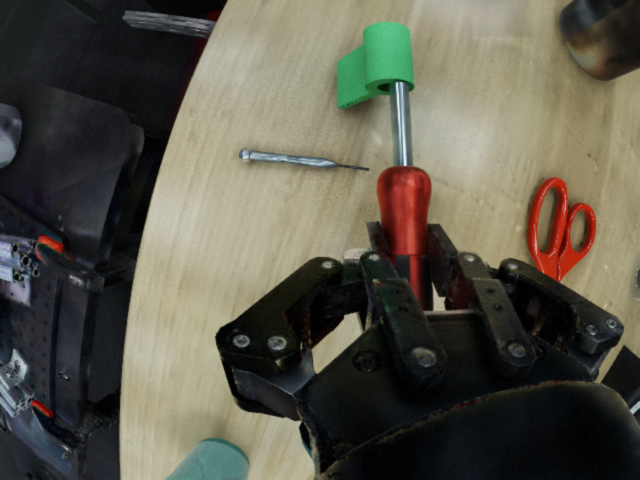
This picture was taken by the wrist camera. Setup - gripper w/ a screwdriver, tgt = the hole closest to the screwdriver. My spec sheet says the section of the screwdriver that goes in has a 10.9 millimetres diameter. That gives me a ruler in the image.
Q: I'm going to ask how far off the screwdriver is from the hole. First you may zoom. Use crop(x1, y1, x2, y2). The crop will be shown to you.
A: crop(340, 60, 440, 160)
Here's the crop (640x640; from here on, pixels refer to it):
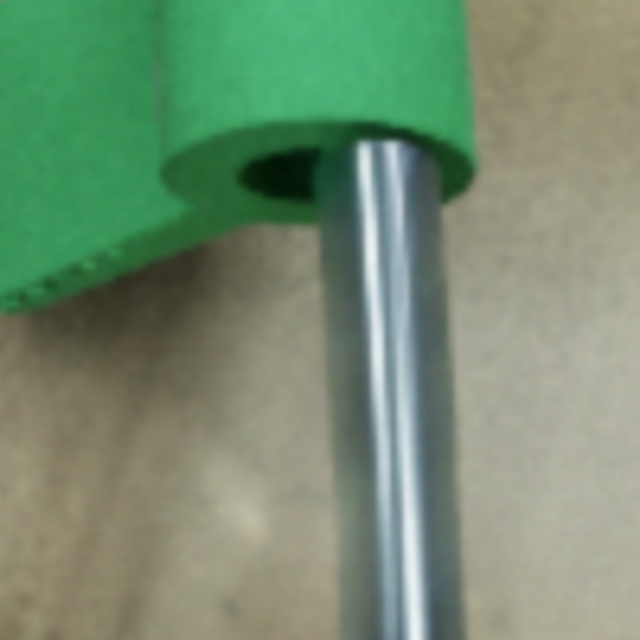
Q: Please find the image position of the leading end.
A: (375, 166)
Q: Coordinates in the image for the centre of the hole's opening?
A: (318, 176)
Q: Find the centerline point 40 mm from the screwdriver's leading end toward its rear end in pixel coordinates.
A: (403, 598)
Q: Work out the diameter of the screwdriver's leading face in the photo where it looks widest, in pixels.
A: 123 px
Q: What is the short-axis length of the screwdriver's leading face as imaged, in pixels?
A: 56 px
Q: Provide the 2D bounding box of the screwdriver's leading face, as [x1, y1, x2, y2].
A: [314, 137, 437, 193]
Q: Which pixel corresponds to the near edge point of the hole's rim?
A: (315, 147)
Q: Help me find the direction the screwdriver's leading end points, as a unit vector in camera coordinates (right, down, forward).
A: [0.00, -1.00, 0.02]
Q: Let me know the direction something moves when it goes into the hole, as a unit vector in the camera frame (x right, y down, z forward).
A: [0.00, -0.99, -0.10]
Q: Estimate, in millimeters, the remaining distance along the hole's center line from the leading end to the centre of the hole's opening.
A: 1.6 mm
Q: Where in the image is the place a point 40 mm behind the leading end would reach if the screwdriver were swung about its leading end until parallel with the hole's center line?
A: (392, 610)
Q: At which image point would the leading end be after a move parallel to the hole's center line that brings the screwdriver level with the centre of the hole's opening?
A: (375, 149)
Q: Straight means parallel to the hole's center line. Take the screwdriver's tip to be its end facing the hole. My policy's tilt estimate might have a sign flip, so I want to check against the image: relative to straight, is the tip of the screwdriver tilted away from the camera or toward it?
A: The tip is tilted away from the camera.
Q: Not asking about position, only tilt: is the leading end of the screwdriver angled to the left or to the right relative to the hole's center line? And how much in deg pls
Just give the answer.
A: left, 1°
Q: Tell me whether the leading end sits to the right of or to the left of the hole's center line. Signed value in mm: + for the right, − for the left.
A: 5.1
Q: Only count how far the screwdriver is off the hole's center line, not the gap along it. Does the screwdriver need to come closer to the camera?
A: No.
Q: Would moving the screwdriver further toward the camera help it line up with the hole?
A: No
